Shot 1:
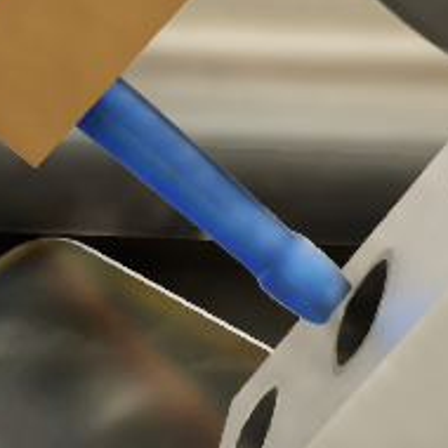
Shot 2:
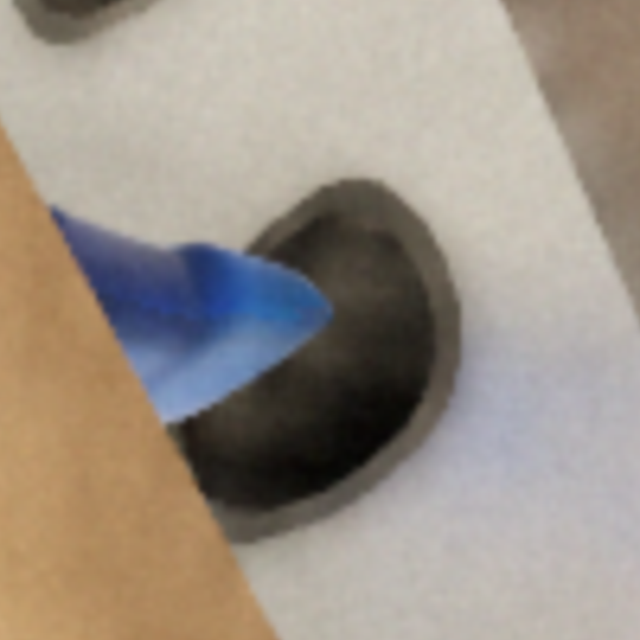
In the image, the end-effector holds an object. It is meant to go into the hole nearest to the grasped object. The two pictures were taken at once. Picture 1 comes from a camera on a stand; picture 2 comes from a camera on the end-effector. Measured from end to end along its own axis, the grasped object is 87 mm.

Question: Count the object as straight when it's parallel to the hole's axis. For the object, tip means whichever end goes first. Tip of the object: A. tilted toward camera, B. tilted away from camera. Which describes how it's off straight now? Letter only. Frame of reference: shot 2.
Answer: B
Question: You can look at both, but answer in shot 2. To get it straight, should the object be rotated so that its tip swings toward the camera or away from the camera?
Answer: Toward the camera
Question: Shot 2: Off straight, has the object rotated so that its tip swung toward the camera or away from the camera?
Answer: Away from the camera
